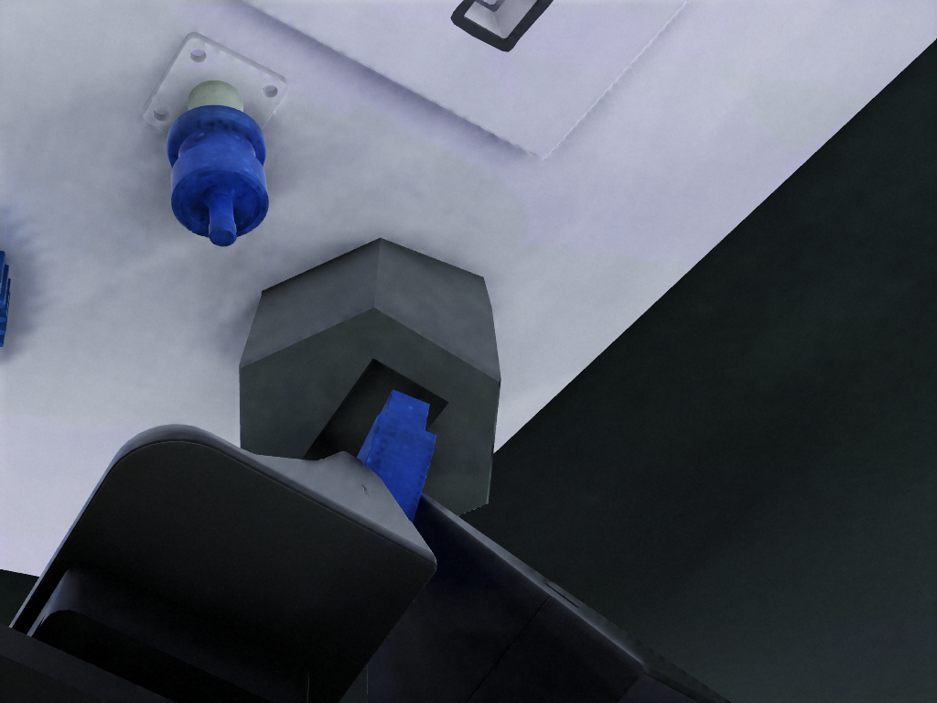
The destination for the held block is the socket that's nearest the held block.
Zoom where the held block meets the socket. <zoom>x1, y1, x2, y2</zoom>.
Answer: <zoom>220, 200, 600, 580</zoom>
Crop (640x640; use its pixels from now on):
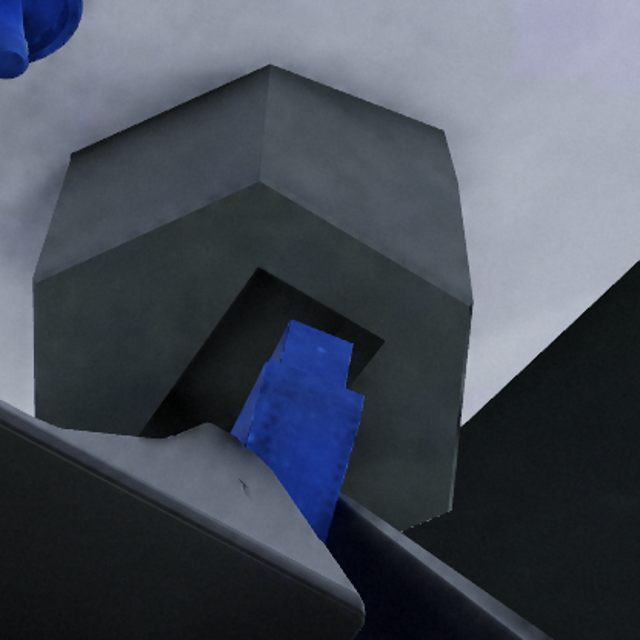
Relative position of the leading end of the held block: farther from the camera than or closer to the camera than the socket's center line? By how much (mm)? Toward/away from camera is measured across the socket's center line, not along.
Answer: Closer, 4 mm
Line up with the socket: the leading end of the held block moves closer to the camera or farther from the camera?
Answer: Farther
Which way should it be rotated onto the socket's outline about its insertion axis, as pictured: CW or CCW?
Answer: CW
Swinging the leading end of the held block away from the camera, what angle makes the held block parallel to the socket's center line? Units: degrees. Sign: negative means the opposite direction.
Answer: 8.1
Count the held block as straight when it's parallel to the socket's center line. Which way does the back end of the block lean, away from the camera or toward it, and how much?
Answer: Away from the camera, 8.1 degrees.
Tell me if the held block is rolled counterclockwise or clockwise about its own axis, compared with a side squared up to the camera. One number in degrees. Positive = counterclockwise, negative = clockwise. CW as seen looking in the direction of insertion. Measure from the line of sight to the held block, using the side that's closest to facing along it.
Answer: -12.8
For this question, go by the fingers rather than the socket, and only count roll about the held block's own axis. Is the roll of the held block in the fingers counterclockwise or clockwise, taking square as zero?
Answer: Counterclockwise
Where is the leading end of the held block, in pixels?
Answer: (286, 399)
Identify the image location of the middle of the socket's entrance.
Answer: (249, 401)
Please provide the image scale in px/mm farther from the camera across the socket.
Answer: 8.4
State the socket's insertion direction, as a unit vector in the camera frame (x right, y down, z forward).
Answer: [-0.04, -0.45, 0.89]
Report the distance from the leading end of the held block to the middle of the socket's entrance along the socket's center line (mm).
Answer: 6 mm
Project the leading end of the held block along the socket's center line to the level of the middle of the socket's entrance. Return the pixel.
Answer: (287, 369)
